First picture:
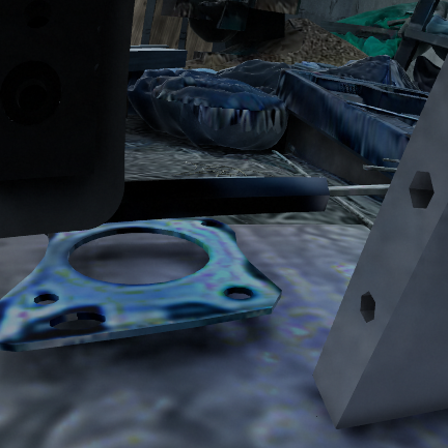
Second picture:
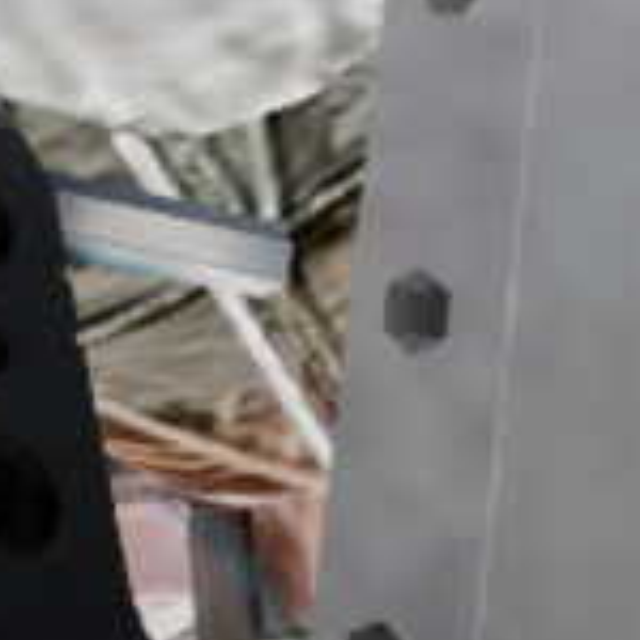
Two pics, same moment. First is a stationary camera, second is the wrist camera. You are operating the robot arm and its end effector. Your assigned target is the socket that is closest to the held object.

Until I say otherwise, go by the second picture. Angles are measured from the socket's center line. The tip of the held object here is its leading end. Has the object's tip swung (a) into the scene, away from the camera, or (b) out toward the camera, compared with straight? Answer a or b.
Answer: b
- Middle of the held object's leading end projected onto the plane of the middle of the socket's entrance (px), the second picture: (417, 289)
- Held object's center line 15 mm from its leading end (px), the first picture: (227, 195)
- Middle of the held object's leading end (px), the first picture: (320, 193)
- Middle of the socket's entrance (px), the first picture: (421, 190)
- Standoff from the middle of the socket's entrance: 18.0 mm
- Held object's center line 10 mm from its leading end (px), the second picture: (169, 238)
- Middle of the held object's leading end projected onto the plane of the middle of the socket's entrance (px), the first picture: (417, 199)
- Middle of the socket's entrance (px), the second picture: (415, 311)
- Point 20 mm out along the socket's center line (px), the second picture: (247, 279)
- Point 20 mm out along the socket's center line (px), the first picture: (311, 182)
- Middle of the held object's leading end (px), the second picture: (267, 259)
